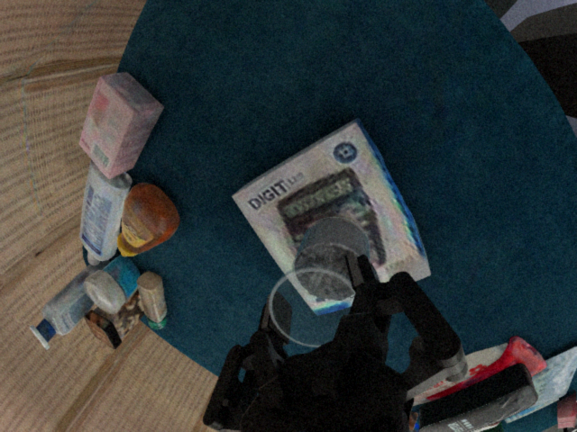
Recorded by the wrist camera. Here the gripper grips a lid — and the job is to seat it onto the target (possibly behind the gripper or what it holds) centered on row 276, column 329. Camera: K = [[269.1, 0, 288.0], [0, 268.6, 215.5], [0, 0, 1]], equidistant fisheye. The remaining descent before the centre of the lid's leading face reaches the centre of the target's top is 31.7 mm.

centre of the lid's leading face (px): (316, 305)
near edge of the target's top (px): (337, 244)
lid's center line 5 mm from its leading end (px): (315, 309)
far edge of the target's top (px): (322, 302)
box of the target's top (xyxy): [291, 243, 369, 303]
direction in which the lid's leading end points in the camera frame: [0.21, -0.20, 0.96]
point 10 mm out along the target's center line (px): (327, 285)
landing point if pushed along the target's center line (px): (324, 275)
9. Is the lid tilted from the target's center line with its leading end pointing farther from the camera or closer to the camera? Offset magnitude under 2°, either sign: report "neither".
farther
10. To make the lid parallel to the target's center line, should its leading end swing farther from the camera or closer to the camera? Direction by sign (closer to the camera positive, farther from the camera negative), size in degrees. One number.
16.5
